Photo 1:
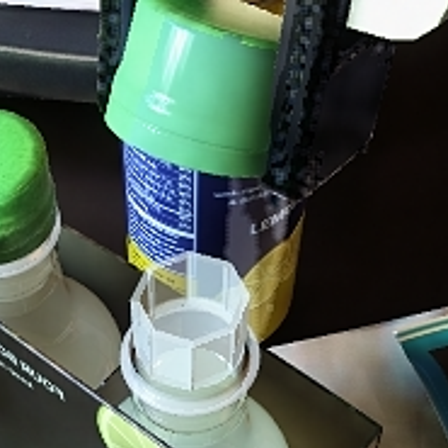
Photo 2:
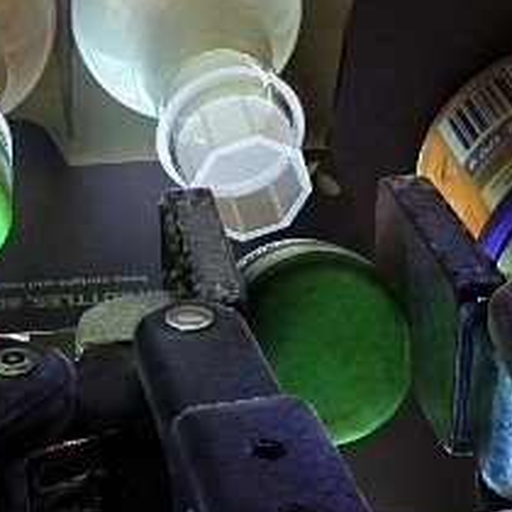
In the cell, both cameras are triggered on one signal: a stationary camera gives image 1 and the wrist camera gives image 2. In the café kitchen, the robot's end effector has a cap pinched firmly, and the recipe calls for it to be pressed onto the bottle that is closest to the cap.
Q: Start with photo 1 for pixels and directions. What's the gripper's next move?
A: Tilt the cap's rear end 16.6° to the left and 28.1° toward the viewer, pivoting on its leading end. Then slide it straight on.
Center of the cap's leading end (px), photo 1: [190, 140]
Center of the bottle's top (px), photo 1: [190, 297]
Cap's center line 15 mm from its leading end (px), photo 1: [223, 33]
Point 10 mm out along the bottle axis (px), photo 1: [190, 260]
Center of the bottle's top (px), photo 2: [250, 189]
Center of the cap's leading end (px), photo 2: [298, 331]
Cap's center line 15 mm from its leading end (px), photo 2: [319, 347]
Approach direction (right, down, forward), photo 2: [-0.13, -0.55, 0.83]
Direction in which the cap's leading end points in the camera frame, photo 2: [-0.07, -0.02, 1.00]
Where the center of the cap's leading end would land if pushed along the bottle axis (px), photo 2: [248, 188]
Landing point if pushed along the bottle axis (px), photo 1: [189, 295]

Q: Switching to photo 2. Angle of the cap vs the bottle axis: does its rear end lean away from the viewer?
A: No

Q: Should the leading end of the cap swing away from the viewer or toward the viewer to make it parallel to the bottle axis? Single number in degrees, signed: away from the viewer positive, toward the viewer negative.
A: -31.6
